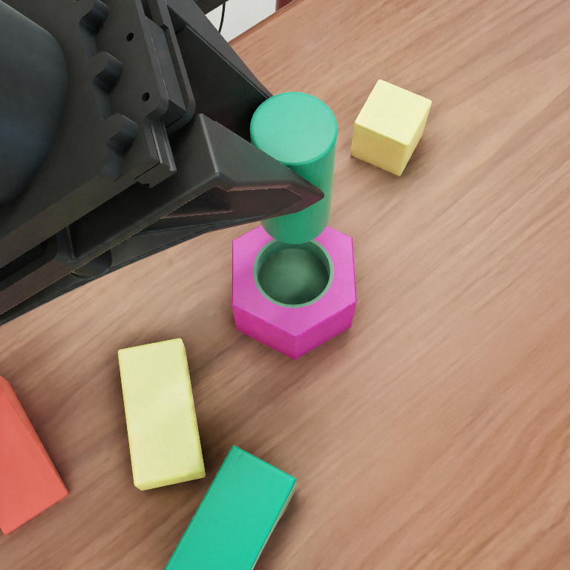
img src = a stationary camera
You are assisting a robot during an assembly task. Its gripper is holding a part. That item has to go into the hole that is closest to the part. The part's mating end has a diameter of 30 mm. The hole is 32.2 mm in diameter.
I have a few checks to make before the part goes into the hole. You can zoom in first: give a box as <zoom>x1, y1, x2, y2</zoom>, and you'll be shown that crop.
<zoom>170, 80, 440, 350</zoom>
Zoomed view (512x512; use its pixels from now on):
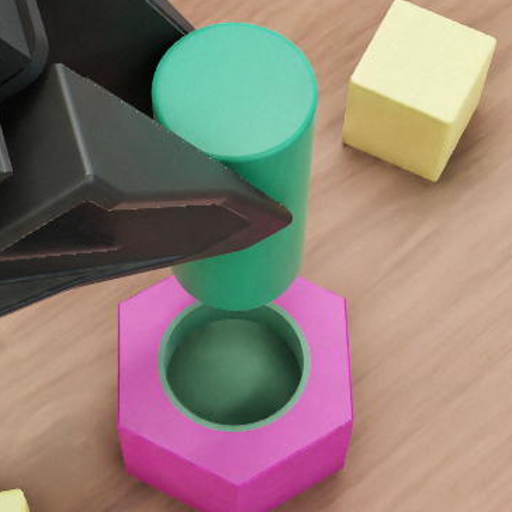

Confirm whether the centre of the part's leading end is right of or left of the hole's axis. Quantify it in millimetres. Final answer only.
0.2 mm right

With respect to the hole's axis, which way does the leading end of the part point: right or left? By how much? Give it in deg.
1° left

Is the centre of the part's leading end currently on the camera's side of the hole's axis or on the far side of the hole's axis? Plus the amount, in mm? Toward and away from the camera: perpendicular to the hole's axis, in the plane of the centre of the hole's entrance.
15.8 mm to the far side

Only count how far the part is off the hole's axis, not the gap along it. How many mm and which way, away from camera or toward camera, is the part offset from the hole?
15.8 mm away from the camera.

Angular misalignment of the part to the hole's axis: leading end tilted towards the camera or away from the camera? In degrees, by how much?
0°
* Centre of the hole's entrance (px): x=233, y=360
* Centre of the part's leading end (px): x=235, y=251
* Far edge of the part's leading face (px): x=236, y=192
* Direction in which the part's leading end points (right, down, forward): [0.00, 0.39, 0.92]
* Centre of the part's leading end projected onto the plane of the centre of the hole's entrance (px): x=235, y=299
